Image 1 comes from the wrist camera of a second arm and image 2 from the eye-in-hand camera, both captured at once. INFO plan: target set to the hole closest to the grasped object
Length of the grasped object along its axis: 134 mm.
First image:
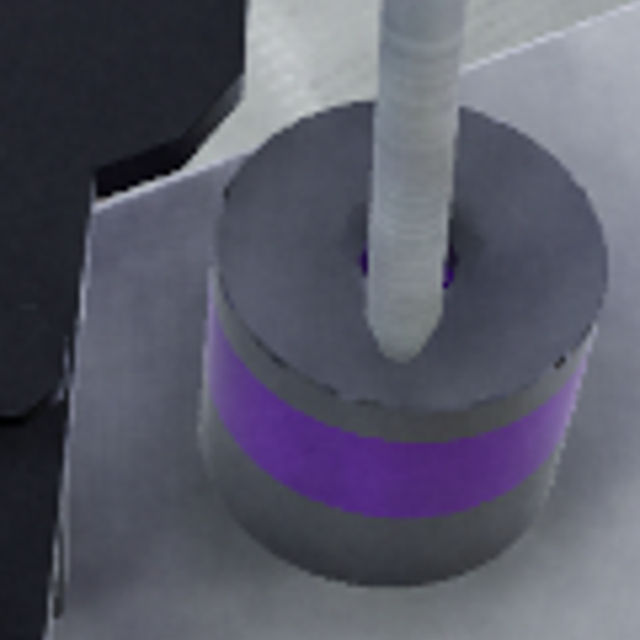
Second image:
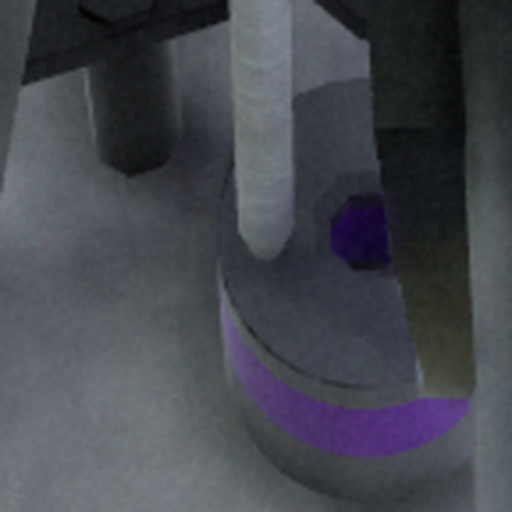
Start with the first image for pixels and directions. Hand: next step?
Tilt the grasped object's back end 3.7 degrees to the right, pivoting on its leading end. Move the grasped object 9.5 mm further from the camera. Then slide it straight in.
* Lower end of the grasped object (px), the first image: (400, 347)
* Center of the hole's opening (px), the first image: (411, 246)
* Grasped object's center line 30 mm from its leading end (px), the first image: (421, 42)
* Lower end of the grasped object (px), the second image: (266, 246)
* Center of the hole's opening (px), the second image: (367, 224)
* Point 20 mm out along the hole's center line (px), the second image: (368, 112)
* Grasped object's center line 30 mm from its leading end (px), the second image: (261, 51)
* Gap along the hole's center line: 0.9 mm
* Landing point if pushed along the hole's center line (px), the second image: (267, 251)
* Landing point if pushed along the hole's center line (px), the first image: (399, 354)

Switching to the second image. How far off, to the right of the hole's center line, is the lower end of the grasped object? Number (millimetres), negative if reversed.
-9.3

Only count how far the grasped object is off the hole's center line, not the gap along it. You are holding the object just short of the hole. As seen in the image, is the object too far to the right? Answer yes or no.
No
